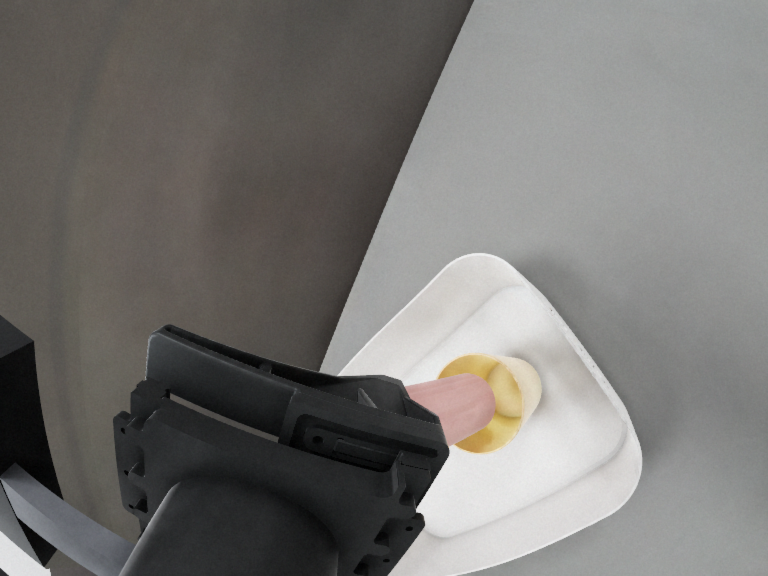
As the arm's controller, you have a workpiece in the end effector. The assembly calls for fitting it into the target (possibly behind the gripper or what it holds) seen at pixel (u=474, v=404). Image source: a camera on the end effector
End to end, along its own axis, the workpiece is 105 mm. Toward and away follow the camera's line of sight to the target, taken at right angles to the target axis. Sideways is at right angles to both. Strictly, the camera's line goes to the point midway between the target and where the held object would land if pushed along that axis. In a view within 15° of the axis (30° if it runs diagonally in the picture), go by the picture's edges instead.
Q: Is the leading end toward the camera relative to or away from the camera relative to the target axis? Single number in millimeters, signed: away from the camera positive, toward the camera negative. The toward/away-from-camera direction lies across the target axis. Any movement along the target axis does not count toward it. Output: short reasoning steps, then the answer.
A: Leading end at (468, 402), target at (474, 404)
Gap along the axis ≈ 0.5 mm
Pushed straight in, it lands at (468, 402)
Its miss has a component of 4.6 px away from the camera
Scale that way ≈ 1.2 px/mm
Offset = 4.6 / 1.2 = 3.8 mm
Answer: 3.8
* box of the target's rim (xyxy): [432, 355, 521, 452]
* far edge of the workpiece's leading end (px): (444, 411)
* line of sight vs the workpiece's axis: 30 degrees
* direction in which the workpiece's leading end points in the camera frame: [0.66, 0.09, 0.75]
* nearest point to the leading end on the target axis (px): (474, 405)
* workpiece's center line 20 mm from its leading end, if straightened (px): (454, 408)
